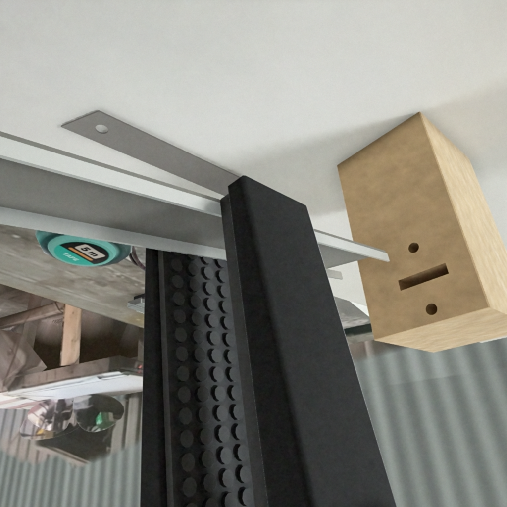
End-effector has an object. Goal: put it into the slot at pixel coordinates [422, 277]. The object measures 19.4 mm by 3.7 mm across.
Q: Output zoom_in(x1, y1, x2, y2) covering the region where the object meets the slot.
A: zoom_in(270, 160, 490, 380)
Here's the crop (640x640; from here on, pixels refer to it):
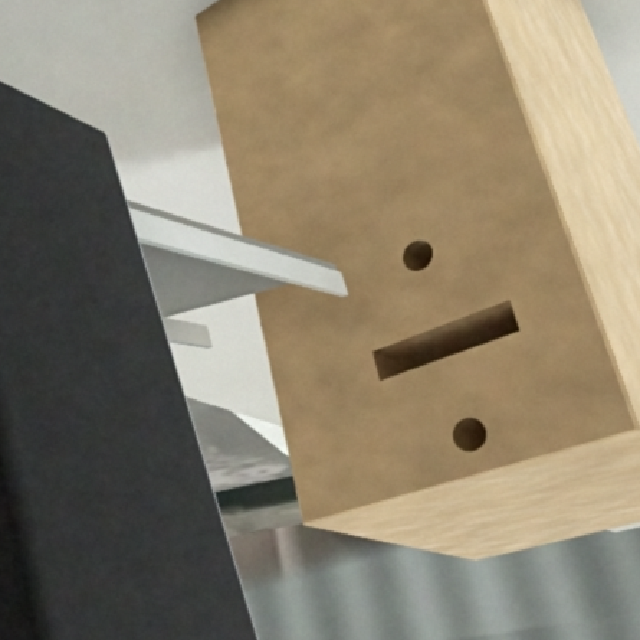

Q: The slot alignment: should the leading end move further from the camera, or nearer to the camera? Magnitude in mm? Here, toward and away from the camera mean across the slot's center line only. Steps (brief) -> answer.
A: Leading end at [271, 308], slot at [442, 341]
Gap along the axis ≈ 31.9 mm
Pushed straight in, it lands at [402, 361]
Its miss has a component of 28.4 px further from the camera
Scale that way ≈ 6.78 px/mm
Offset = 28.4 / 6.78 = 4.2 mm
So: Nearer, 4.2 mm

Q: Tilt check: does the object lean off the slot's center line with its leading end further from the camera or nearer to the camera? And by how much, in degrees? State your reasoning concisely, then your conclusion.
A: Leading end at [271, 308]
20 mm back along its center line: [183, 288]
If it were straight, that would be at [168, 267]
The difference has a component of 20.8 px nearer to the camera
At about 6.89 px/mm, that's 20.8 / 6.89 = 3.0 mm
Its tail end leans asin(3.0 / 20) = 9° that way, so its leading end points further from the camera
So: Further, 9°

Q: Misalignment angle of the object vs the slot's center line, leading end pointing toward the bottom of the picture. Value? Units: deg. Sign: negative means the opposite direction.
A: -4
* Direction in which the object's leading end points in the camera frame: [0.68, 0.13, 0.72]
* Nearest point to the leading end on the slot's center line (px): [313, 285]
